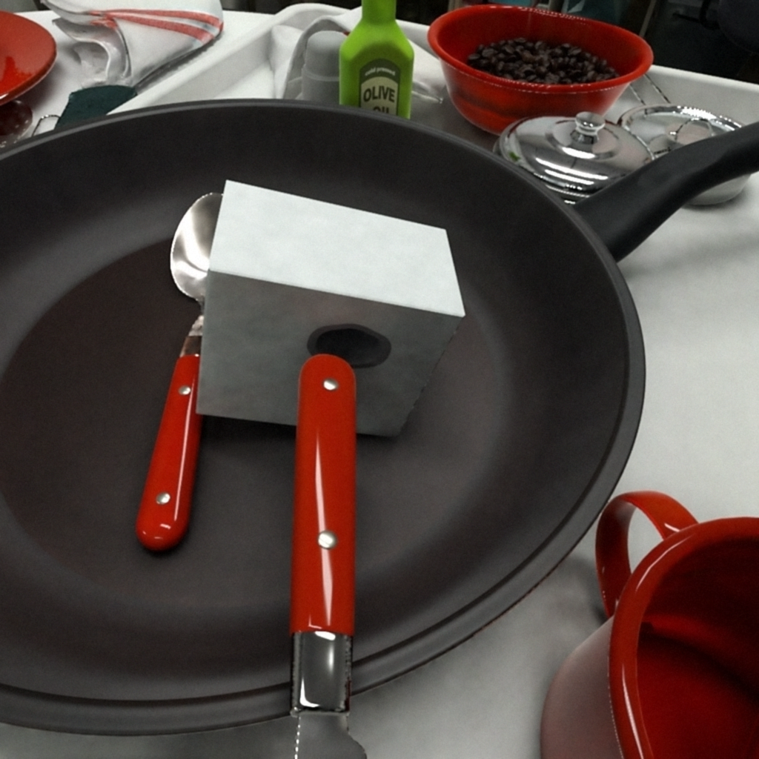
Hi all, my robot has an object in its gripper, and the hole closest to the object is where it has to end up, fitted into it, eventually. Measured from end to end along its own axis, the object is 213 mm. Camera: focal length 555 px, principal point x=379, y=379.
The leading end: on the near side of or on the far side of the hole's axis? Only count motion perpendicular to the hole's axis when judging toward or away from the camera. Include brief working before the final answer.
Leading end at x=328, y=359, hole at x=349, y=347
Gap along the axis ≈ 10.2 mm
Pushed straight in, it lands at x=327, y=336
Its miss has a component of 11.1 px to the near side
Scale that way ≈ 2.04 px/mm
Offset = 11.1 / 2.04 = 5.4 mm
=> near side

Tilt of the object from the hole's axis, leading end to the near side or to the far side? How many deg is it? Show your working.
If it were straight, the object would be seen about 48° from end-on
It's seen about 43° from end-on
Its tail end leans 48 - 43 = 5° to the near side, so its leading end points to the far side
=> far side, 5°

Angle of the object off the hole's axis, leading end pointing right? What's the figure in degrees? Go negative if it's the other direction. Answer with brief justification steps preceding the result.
Leading end at x=328, y=359
50 mm back along its center line: x=325, y=490
If it were straight, that would be at x=328, y=498
The difference has a component of 2.4 px left
At about 3.8 px/mm, that's 2.4 / 3.8 = 0.6 mm
Its tail end leans asin(0.6 / 50) = 1° that way, so its leading end points right
=> +1
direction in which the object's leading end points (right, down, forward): [-0.05, -0.71, 0.70]
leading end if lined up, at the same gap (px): x=350, y=369
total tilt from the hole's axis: 5°
